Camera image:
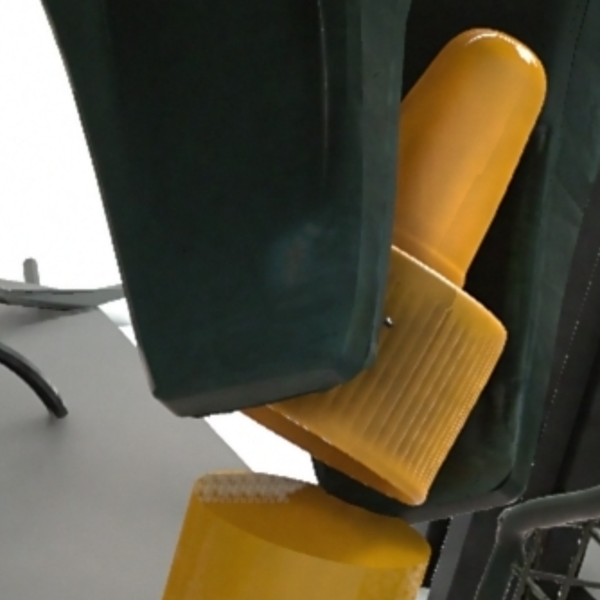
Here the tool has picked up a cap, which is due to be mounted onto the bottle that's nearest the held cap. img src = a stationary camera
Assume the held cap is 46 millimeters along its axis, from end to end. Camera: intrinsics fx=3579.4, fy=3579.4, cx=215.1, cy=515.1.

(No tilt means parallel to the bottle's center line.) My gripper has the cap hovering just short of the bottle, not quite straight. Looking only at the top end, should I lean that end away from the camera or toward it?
Toward the camera.
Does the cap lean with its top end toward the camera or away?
away
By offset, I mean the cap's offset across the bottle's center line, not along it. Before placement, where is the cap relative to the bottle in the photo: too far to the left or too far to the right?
It's too far to the left.
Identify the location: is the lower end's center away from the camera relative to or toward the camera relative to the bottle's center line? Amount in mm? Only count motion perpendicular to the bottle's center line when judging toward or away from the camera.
1.1 mm toward
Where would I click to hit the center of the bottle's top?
[312, 518]
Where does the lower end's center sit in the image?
[285, 428]
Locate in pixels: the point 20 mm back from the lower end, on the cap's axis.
[384, 259]
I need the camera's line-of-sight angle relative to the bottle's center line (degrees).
73
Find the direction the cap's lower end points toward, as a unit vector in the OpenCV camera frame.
[-0.51, 0.86, -0.04]
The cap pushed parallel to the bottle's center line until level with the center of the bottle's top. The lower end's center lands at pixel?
[262, 506]
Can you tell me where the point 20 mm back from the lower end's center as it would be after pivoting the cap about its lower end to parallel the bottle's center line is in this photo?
[339, 243]
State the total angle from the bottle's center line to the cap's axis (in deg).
24
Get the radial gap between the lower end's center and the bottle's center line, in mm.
5.3
